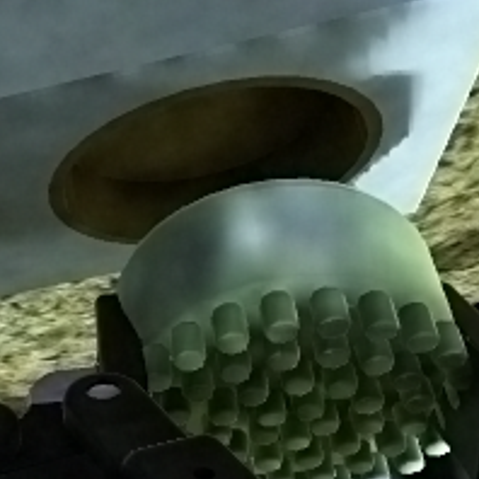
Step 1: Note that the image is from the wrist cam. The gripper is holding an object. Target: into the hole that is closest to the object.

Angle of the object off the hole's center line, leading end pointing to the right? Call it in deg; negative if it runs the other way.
+2
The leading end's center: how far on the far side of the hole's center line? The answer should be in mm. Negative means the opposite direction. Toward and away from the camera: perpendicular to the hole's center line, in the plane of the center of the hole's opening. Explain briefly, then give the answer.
Leading end at [264, 280], hole at [212, 175]
Gap along the axis ≈ 22.8 mm
Pushed straight in, it lands at [241, 180]
Its miss has a component of 12.2 px further from the camera
Scale that way ≈ 2.11 px/mm
Offset = 12.2 / 2.11 = 5.8 mm
Answer: +5.8
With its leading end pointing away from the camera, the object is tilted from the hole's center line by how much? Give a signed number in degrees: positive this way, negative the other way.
+20
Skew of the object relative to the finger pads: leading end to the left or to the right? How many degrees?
0°
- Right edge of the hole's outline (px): [368, 136]
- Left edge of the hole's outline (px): [67, 211]
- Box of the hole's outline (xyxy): [62, 86, 368, 239]
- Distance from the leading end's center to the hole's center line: 7.9 mm
